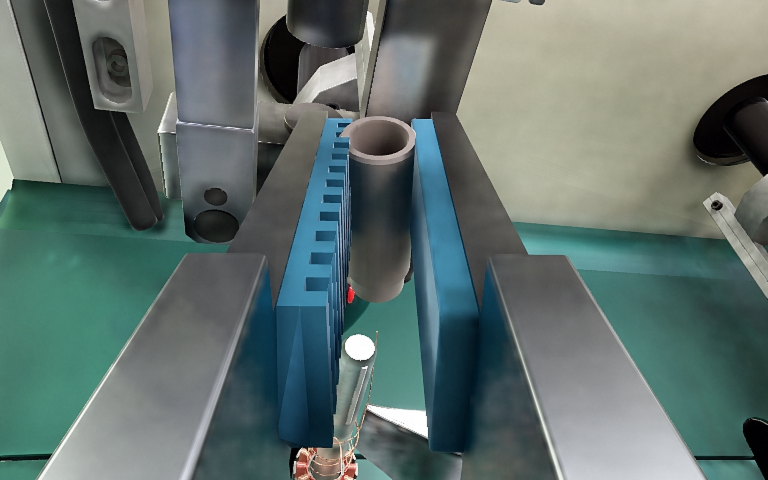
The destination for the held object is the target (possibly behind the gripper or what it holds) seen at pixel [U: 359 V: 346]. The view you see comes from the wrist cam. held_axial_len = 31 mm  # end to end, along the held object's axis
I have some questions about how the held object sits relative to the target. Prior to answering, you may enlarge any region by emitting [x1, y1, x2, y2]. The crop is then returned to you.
[250, 110, 560, 420]
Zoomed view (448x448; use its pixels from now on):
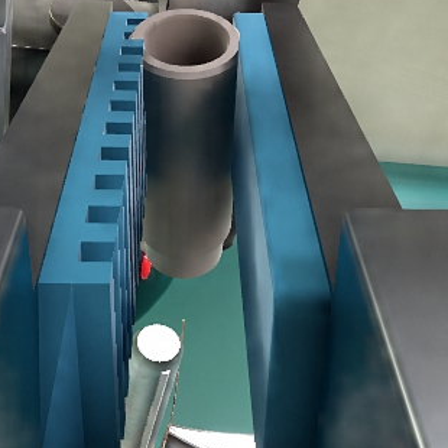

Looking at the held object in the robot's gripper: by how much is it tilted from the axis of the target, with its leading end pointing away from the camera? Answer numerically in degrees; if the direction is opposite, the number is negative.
2

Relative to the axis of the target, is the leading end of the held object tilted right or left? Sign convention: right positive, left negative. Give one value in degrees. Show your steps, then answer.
Leading end at [183, 248]
30 mm back along its center line: [185, 43]
If it were straight, that would be at [238, 47]
The difference has a component of 51.9 px left
At about 10.52 px/mm, that's 51.9 / 10.52 = 4.9 mm
Its tail end leans asin(4.9 / 30) = 9° that way, so its leading end points right
=> 9

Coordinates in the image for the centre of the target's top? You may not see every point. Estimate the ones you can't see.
[158, 342]

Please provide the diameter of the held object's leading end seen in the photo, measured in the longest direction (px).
78 px

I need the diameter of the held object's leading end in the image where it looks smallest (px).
59 px

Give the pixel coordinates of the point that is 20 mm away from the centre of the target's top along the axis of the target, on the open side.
[183, 250]

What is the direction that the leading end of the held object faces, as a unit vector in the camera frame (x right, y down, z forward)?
[-0.01, 0.70, 0.71]

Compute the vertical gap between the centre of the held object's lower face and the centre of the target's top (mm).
20.7 mm

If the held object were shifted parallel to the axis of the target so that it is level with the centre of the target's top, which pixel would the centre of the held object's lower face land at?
[158, 343]
